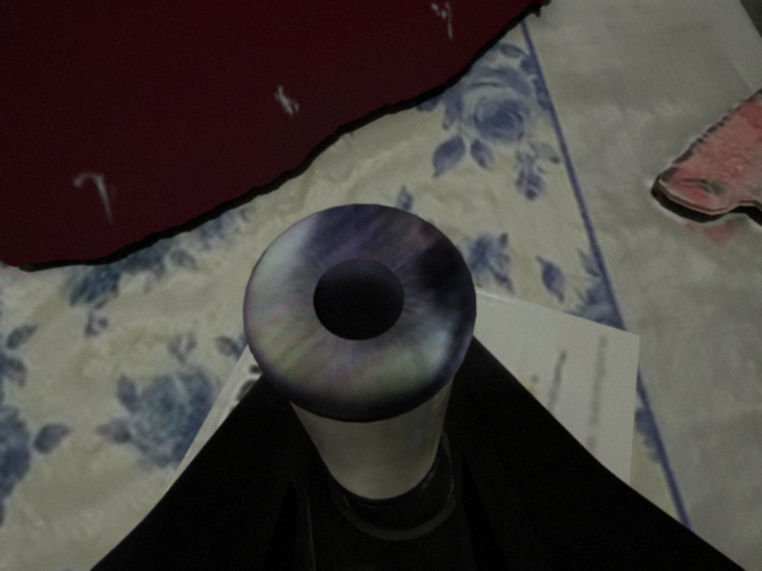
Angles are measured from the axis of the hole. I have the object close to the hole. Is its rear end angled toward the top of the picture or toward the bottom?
Top

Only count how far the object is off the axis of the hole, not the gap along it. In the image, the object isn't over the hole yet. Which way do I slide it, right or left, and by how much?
Right, 2.6 mm

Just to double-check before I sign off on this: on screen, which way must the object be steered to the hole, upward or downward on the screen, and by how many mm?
Downward, 2.3 mm
